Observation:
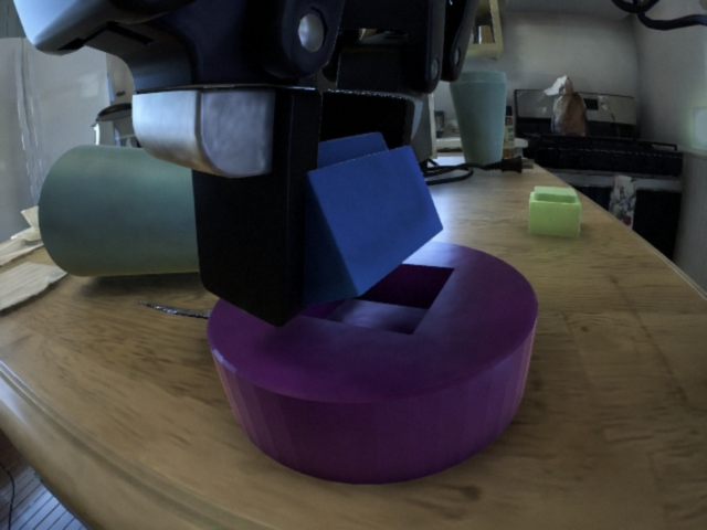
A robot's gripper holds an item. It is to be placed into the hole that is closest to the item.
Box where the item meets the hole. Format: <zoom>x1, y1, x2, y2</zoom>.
<zoom>30, 90, 470, 530</zoom>
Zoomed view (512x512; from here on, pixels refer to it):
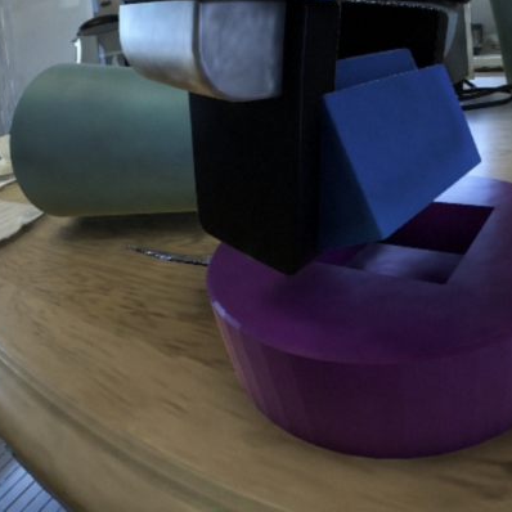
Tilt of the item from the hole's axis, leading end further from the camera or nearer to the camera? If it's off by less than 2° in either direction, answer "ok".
Nearer
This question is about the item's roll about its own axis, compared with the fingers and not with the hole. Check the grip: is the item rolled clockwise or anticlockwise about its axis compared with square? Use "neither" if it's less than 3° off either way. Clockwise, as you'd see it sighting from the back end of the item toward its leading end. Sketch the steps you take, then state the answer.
Across its leading end, its midline runs from (311,224) to (444,193)
Square in the fingers, that would run from (306,227) to (448,189)
So it's rolled about 5° clockwise
Final answer: Clockwise
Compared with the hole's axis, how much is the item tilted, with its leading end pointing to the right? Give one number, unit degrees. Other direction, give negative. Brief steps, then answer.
Leading end at (368,211)
20 mm back along its center line: (322,105)
If it were straight, that would be at (355,97)
The difference has a component of 34.7 px to the left
At about 5.98 px/mm, that's 34.7 / 5.98 = 5.8 mm
Its back end leans asin(5.8 / 20) = 17° that way, so its leading end points to the right
Final answer: 17
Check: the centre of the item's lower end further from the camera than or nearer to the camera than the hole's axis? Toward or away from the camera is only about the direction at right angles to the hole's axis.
Nearer
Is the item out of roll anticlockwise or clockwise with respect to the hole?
Clockwise
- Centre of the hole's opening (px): (395,229)
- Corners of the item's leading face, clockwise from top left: (252,261), (358,195), (482,161), (385,240)
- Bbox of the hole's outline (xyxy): [280, 195, 495, 285]
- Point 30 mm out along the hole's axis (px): (382,92)
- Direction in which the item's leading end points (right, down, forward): [0.39, 0.91, 0.17]
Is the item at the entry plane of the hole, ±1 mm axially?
No
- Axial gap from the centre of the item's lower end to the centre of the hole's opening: 11.1 mm
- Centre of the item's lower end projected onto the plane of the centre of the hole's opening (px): (374,266)
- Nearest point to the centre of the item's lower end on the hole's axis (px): (391,181)
